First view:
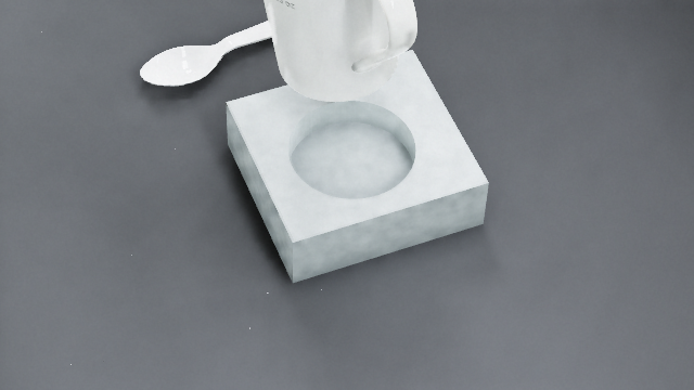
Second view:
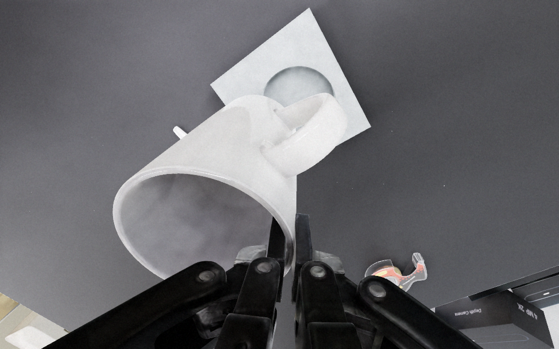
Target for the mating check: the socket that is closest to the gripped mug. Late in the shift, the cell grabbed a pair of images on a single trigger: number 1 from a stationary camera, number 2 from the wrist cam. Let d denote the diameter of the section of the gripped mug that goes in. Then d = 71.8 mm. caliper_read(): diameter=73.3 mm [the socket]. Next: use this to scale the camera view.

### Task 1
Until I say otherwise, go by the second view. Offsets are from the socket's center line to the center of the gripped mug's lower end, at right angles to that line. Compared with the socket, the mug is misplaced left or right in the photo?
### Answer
Left
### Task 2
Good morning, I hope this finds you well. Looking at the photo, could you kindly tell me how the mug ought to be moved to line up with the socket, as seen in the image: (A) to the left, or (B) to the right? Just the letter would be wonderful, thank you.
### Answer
B
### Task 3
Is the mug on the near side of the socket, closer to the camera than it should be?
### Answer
No
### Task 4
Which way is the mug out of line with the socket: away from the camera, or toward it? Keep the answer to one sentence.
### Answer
It is out of line away from the camera.
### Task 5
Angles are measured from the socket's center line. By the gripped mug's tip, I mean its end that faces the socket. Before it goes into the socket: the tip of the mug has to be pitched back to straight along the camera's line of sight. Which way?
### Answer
Away from the lens
